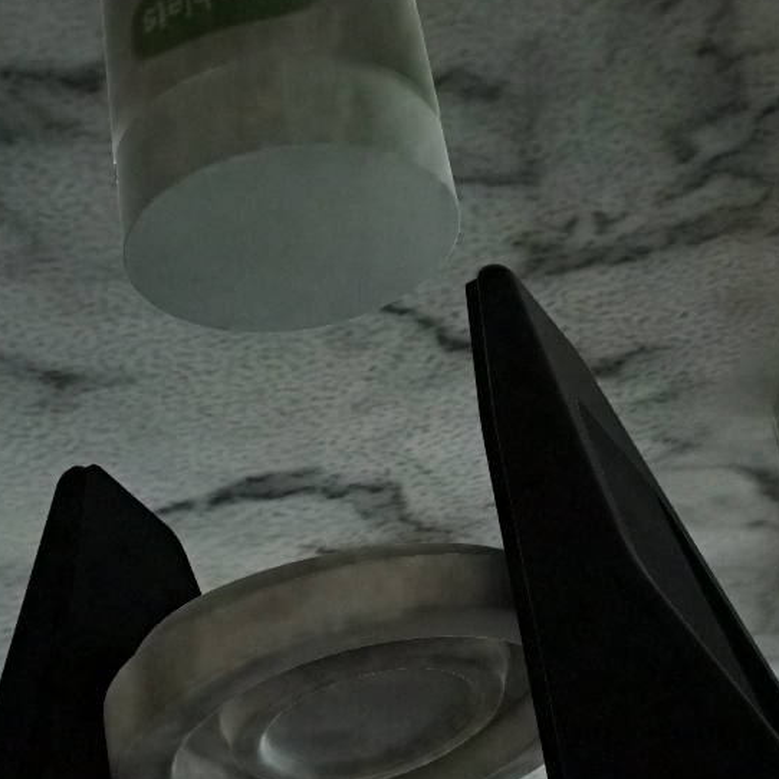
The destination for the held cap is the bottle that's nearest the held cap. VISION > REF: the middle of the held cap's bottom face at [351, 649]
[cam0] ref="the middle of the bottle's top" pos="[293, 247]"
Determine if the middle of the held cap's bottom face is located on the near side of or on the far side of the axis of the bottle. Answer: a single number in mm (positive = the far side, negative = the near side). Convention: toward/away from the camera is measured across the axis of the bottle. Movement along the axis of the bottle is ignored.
-6.0
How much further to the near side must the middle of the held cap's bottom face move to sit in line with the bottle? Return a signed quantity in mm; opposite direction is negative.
-6.0
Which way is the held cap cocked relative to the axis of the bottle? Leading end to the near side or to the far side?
far side
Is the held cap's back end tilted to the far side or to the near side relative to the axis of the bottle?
near side
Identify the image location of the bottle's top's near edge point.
[278, 145]
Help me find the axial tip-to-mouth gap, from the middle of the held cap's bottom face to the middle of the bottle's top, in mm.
36.8 mm
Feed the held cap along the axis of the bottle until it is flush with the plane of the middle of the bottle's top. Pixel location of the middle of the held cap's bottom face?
[286, 206]
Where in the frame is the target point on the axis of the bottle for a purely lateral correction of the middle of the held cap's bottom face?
[357, 679]
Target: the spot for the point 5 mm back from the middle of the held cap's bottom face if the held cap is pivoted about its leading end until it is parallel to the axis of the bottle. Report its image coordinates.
[362, 721]
